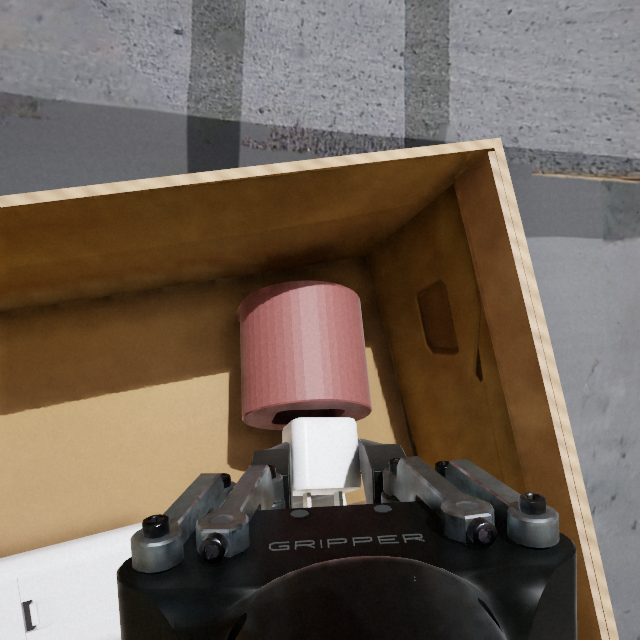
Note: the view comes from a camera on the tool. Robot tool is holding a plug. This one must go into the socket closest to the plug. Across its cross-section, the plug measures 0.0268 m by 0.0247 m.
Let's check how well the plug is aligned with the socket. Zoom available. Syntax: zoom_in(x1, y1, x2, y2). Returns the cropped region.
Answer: zoom_in(220, 350, 390, 520)
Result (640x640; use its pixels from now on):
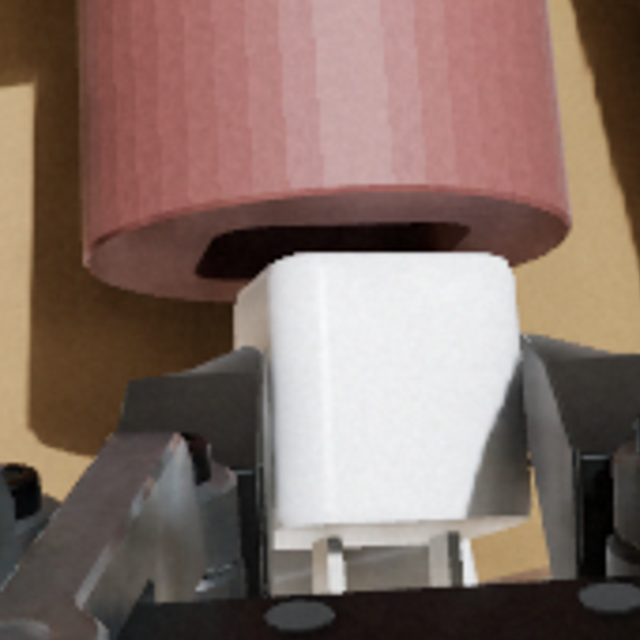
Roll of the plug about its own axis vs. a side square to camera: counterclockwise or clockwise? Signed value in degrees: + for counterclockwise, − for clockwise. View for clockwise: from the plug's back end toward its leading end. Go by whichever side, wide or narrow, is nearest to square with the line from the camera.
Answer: -17
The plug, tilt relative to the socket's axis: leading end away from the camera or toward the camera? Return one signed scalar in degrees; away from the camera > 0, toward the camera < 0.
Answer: -1
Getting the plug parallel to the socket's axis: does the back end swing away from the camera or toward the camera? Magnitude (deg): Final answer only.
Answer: Toward, 1°
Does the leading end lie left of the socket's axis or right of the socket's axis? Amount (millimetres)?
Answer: Right, 4.3 mm
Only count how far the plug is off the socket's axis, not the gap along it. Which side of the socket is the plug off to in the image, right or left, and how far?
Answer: Right, 4.3 mm
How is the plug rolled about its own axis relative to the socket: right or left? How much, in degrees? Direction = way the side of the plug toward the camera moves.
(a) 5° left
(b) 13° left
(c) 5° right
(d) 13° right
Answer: c
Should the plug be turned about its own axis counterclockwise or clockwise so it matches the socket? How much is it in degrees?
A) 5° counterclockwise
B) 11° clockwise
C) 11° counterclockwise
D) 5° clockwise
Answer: A
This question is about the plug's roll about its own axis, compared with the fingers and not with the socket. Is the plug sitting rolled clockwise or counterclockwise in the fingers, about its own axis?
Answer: Clockwise
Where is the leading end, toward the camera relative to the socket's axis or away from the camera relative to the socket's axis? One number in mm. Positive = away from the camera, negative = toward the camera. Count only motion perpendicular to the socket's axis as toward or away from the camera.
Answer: -6.3
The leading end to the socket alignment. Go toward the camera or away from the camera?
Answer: Away
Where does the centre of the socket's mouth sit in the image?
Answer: x=329, y=252
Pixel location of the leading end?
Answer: x=370, y=271
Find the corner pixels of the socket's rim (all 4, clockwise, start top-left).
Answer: x=217, y=227, x=481, y=220, x=427, y=274, x=188, y=282
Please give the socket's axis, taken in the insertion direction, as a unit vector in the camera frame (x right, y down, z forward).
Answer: [-0.07, -0.92, 0.38]
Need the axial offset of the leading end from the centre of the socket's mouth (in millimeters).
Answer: 3.8 mm
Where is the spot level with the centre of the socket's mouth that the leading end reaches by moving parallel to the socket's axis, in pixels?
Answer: x=367, y=236
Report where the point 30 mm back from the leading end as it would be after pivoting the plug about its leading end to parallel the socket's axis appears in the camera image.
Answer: x=391, y=560
